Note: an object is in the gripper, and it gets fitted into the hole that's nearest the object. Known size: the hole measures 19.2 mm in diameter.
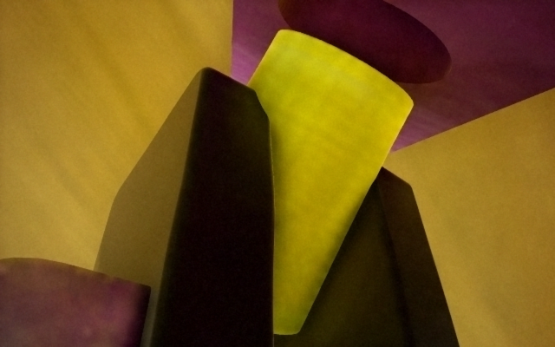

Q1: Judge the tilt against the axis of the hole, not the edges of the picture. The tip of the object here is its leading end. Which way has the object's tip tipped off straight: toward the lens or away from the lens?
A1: Toward the lens, by 8.9°.
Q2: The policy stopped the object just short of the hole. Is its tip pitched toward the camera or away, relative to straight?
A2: Its tip is pitched toward the camera.
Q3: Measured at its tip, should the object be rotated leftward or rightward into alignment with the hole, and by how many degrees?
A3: Leftward, 4.7°
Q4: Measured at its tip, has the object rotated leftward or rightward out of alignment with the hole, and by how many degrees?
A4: Rightward, 4.7°
